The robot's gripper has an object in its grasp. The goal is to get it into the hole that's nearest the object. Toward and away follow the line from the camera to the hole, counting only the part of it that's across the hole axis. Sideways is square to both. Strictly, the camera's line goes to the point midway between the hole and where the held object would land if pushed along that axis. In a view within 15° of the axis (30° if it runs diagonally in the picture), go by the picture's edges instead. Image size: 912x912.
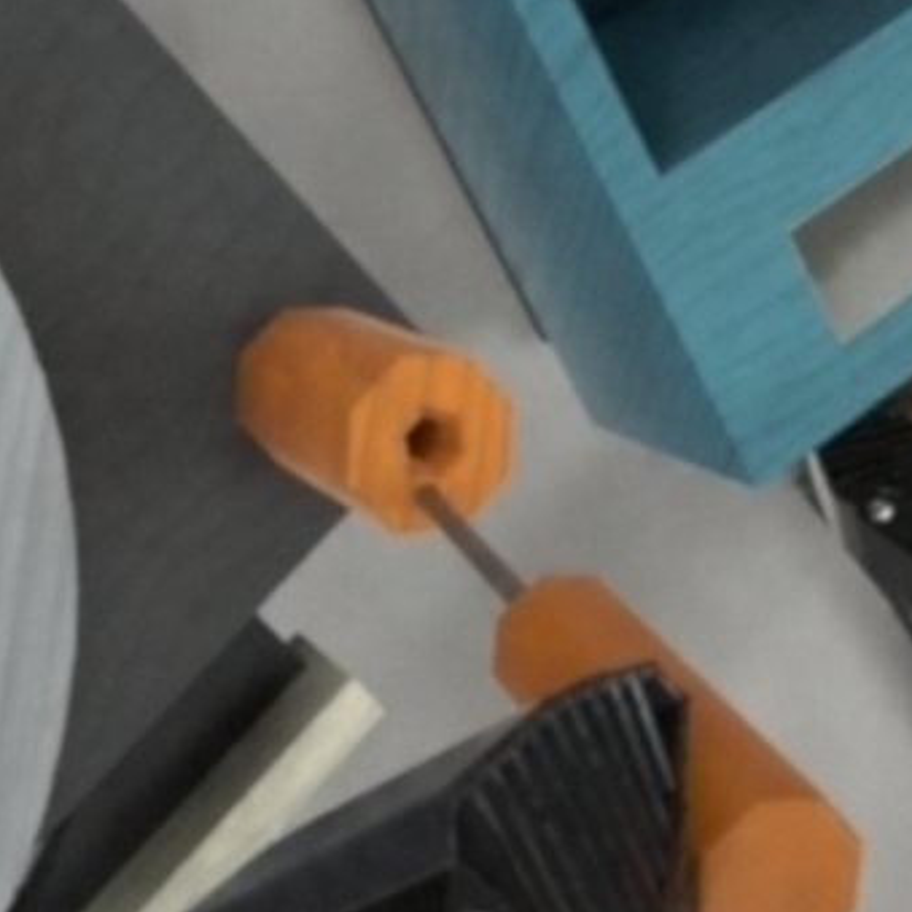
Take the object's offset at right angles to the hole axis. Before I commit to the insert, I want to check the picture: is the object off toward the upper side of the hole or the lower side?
It's off toward the lower side in the picture.
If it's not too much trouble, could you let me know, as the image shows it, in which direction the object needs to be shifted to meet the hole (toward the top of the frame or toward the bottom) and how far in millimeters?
Toward the top of the frame, 5.8 mm
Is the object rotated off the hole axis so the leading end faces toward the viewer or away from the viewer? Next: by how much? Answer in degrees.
3.4° away
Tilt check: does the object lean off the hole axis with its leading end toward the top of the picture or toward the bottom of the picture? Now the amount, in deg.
7.5° up
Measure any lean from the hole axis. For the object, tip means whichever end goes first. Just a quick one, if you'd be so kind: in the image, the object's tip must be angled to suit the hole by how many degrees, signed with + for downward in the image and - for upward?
+7.5°
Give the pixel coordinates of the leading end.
(423, 492)
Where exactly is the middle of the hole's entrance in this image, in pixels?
(432, 443)
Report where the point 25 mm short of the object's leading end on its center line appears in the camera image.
(486, 561)
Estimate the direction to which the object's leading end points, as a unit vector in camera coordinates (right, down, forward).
[-0.30, -0.13, 0.95]
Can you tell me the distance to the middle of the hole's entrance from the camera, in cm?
24.7 cm
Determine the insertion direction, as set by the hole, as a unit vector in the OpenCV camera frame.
[-0.41, -0.04, 0.91]
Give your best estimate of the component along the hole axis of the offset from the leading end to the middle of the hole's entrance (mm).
1.2
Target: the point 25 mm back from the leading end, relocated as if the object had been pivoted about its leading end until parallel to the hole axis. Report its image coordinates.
(511, 540)
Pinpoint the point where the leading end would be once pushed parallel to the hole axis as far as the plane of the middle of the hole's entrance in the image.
(419, 490)
